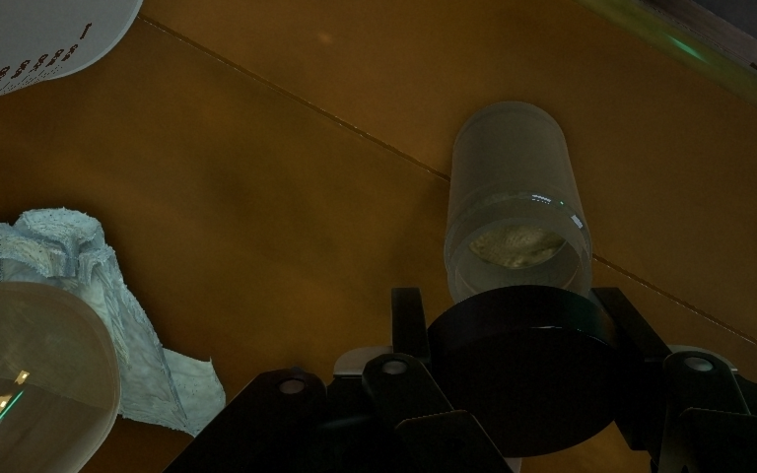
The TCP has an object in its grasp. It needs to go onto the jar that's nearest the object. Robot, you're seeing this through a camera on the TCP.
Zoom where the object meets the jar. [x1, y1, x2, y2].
[350, 60, 700, 410]
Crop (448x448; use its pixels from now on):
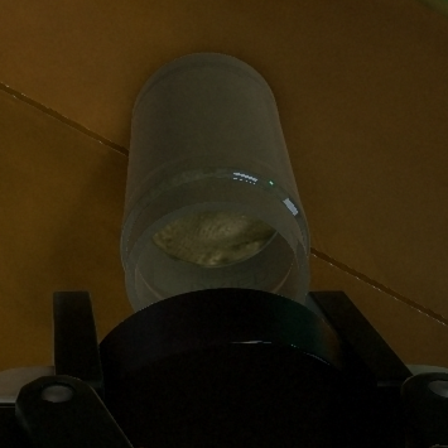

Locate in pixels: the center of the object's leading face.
[211, 378]

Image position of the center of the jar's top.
[216, 280]

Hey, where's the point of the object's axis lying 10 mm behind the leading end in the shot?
[221, 425]

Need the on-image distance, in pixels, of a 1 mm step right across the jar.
4.8

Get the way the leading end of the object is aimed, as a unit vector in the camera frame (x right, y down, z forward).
[0.00, -0.63, 0.77]

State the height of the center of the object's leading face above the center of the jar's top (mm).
37

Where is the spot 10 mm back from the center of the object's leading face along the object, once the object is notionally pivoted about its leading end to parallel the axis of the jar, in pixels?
[214, 418]

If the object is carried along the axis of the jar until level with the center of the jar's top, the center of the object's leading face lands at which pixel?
[204, 264]

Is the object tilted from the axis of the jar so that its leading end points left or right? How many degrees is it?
6° left

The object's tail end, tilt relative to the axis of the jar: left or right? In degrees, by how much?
6° right

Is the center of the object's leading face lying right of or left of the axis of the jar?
Left

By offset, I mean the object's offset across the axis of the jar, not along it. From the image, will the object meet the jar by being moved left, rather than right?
No

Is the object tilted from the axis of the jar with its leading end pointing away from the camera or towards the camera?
Towards

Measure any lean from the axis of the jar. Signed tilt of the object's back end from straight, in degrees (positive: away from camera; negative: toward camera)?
+10°

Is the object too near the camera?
Yes

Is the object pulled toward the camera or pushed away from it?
pulled
